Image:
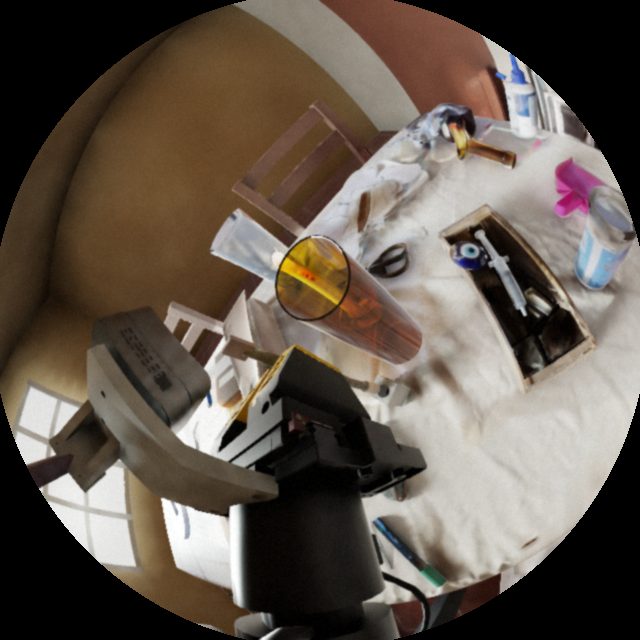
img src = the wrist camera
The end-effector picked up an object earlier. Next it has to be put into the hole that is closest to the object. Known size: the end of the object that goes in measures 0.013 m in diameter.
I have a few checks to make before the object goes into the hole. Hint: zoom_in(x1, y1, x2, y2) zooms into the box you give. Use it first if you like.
zoom_in(320, 340, 420, 440)
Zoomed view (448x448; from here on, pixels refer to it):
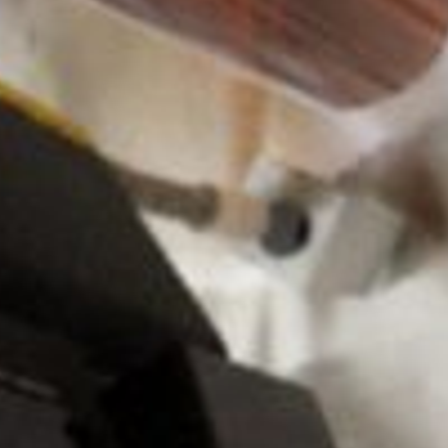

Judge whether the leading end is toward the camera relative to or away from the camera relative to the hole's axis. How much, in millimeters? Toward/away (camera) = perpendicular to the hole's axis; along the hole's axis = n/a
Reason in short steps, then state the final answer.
Leading end at (254, 220), hole at (283, 228)
Gap along the axis ≈ 0.6 mm
Pushed straight in, it lands at (255, 220)
Its miss has a component of 29.7 px away from the camera
Scale that way ≈ 3.48 px/mm
Offset = 29.7 / 3.48 = 8.5 mm
Answer: 8.5 mm away

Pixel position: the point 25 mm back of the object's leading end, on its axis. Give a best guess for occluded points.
(201, 207)

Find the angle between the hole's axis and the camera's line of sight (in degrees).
27

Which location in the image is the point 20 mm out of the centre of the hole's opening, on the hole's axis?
(246, 220)

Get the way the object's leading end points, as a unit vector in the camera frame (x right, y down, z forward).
[0.68, 0.36, 0.64]

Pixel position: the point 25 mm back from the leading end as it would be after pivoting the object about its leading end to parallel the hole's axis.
(204, 209)
